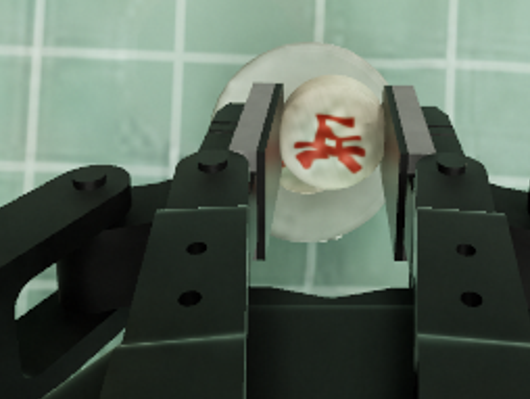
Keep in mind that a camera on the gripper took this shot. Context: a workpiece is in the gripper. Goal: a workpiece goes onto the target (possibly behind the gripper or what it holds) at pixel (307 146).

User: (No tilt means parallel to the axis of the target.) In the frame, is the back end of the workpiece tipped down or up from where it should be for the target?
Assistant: down

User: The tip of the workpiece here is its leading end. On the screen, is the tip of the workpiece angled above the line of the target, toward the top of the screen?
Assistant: Yes

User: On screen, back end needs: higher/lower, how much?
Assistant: Higher, 15°

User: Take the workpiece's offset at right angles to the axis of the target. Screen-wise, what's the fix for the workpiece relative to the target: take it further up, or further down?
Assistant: Take it further down on the screen.

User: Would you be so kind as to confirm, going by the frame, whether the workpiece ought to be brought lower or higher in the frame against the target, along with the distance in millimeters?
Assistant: Lower, 8.3 mm

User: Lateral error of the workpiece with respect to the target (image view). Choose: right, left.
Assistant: Right
